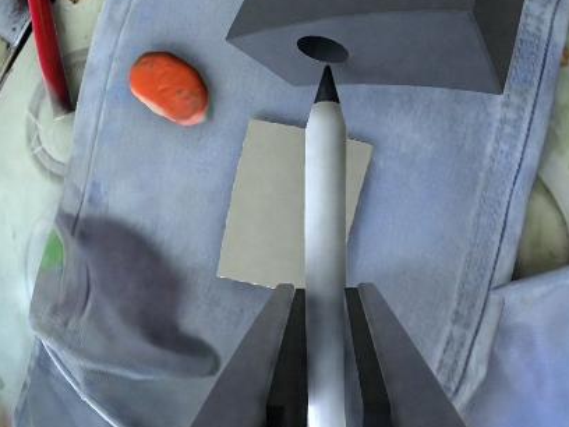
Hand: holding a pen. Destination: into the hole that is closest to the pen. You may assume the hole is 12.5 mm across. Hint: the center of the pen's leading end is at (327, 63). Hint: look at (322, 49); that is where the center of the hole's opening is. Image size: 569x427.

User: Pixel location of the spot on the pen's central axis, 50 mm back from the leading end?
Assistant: (325, 261)

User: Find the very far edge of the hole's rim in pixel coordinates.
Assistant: (318, 60)

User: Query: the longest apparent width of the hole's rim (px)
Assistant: 53 px

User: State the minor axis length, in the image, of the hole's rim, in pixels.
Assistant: 24 px

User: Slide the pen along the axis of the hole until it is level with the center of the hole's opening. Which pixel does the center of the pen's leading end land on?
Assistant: (329, 58)

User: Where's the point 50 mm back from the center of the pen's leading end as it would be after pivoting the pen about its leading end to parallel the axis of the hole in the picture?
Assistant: (266, 254)

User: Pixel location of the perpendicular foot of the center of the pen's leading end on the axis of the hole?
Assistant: (320, 55)

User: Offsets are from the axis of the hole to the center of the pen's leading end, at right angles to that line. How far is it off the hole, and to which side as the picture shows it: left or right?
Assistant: 2 mm to the right

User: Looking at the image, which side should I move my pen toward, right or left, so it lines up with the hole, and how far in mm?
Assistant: Left, 2 mm

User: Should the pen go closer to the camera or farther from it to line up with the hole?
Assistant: Closer
